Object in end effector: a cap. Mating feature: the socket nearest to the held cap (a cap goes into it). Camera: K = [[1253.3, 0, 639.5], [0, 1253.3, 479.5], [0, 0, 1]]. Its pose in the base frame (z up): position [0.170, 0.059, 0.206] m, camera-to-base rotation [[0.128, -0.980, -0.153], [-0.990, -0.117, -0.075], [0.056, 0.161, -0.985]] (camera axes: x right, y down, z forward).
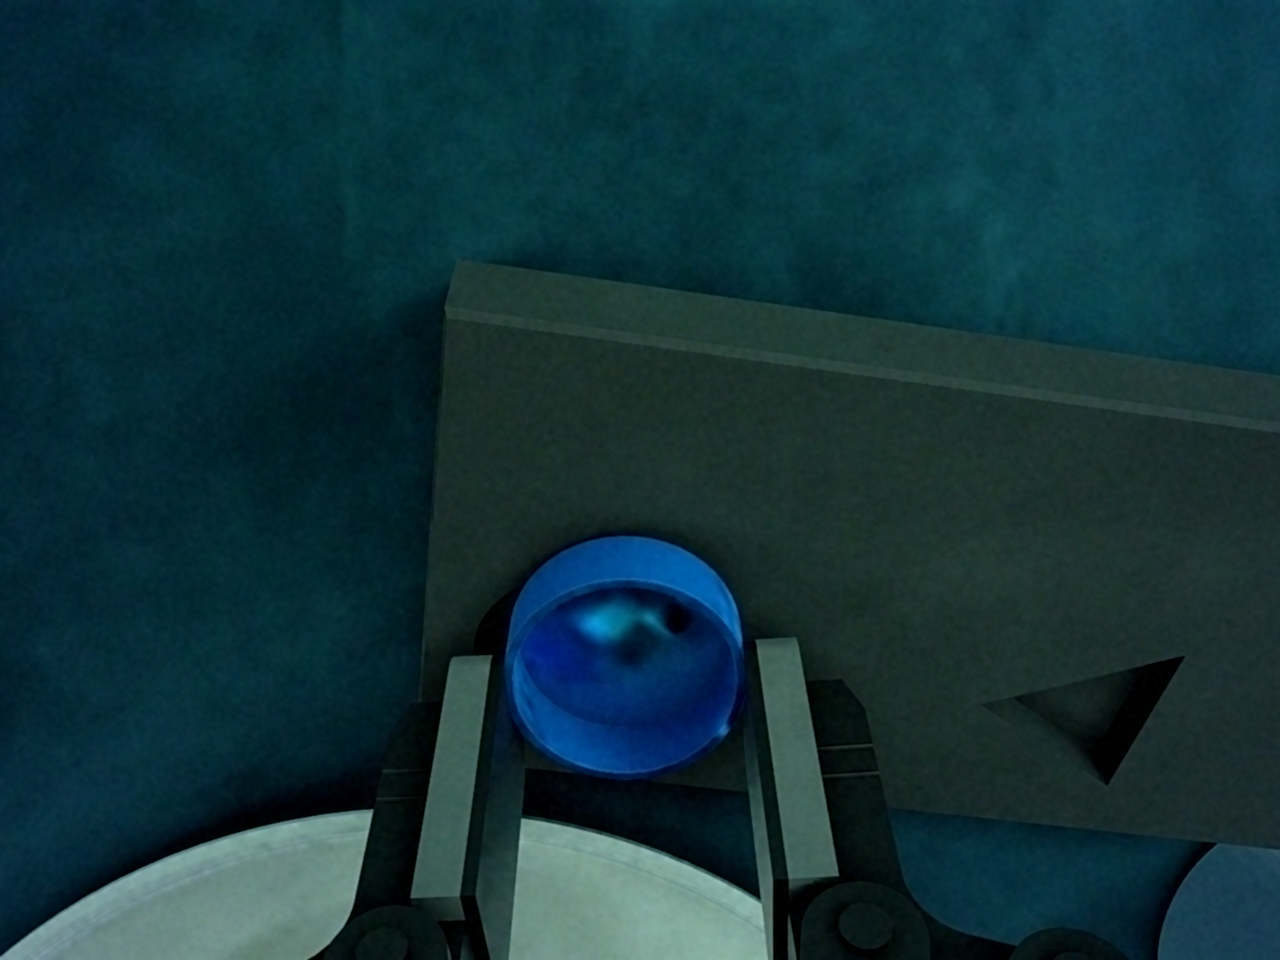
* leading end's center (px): (625, 635)
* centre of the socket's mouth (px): (591, 659)
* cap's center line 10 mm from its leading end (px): (625, 680)
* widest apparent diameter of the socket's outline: 237 px
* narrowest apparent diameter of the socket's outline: 165 px
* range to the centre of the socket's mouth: 17.6 cm
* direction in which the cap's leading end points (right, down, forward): [-0.01, -0.44, 0.90]
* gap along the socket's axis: 5 mm
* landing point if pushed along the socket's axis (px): (626, 607)

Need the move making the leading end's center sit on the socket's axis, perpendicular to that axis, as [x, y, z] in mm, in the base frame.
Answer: [-9.1, 3.5, -5.1]

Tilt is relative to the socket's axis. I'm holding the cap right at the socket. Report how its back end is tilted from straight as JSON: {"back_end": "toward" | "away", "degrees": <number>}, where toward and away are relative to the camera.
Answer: {"back_end": "toward", "degrees": 12}

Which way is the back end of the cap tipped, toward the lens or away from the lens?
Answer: Toward the lens

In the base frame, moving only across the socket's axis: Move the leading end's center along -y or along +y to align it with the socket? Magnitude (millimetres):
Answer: +y, 3 mm

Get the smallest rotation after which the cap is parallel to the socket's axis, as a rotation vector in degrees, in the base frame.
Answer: [0, -12, 0]

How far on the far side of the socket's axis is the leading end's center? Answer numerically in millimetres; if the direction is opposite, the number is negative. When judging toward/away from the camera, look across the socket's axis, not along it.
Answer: -10

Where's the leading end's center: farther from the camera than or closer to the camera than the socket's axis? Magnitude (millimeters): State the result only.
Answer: closer, 10 mm

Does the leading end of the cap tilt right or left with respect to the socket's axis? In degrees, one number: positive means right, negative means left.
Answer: -1
